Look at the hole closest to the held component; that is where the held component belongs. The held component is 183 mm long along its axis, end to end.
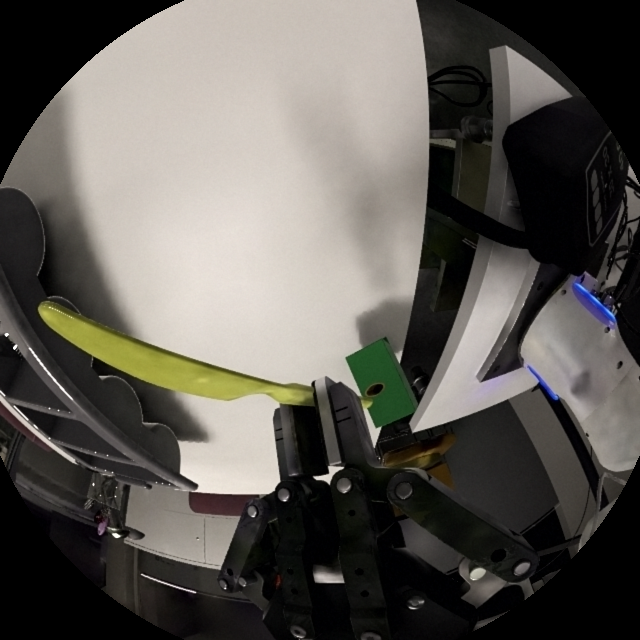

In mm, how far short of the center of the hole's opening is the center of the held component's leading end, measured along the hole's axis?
Hard to tell when looking along the axis: probably 12 to 34 mm. A look from the side would help.
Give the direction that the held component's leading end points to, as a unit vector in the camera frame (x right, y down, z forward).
[0.47, 0.35, 0.81]
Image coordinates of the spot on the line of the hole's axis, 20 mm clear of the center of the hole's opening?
(369, 391)
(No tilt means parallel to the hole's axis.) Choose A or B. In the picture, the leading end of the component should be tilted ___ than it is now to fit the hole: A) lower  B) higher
B
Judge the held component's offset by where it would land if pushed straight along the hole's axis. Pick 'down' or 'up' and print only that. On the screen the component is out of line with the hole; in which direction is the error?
down
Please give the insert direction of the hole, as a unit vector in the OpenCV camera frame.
[0.42, 0.21, 0.88]
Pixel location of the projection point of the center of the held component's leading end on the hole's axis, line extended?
(366, 392)
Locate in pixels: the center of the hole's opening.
(374, 389)
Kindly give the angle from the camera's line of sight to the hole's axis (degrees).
12.4 degrees
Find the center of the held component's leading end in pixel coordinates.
(366, 403)
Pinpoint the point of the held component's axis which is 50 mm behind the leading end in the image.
(340, 400)
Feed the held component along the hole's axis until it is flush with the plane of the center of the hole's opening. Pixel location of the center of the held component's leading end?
(374, 399)
